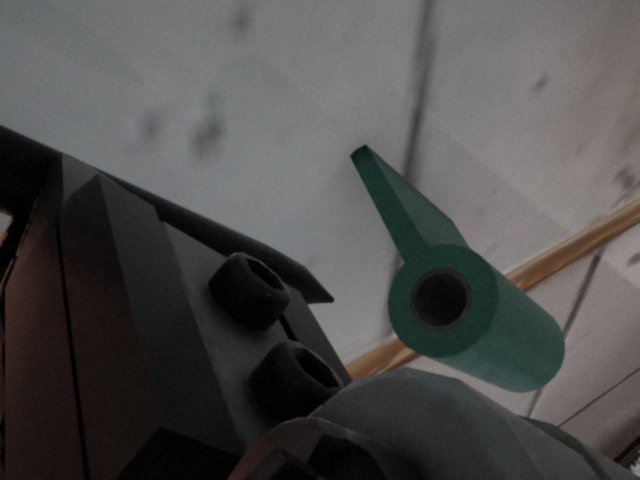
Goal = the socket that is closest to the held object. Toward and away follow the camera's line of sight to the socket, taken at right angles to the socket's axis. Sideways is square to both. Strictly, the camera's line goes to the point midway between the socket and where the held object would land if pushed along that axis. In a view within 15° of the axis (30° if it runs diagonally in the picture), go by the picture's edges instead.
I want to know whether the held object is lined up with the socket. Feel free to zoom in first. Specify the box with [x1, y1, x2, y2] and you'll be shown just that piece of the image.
[220, 160, 540, 480]
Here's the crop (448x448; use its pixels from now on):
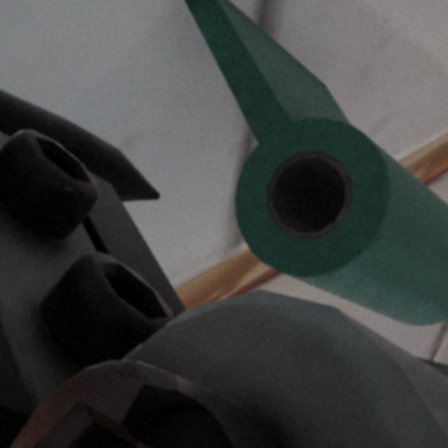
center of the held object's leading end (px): (157, 196)
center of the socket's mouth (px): (308, 194)
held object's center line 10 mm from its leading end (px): (116, 180)
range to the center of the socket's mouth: 16.1 cm
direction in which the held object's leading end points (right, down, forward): [0.53, 0.27, 0.80]
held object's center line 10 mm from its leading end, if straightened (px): (118, 178)
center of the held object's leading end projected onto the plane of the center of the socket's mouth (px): (247, 237)
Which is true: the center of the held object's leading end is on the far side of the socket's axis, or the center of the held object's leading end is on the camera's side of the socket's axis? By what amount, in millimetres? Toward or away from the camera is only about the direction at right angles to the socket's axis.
6 mm to the far side
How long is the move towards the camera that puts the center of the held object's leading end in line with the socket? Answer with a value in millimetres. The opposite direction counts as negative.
6
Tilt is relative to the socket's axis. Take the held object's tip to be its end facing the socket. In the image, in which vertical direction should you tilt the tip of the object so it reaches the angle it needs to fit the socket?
Down
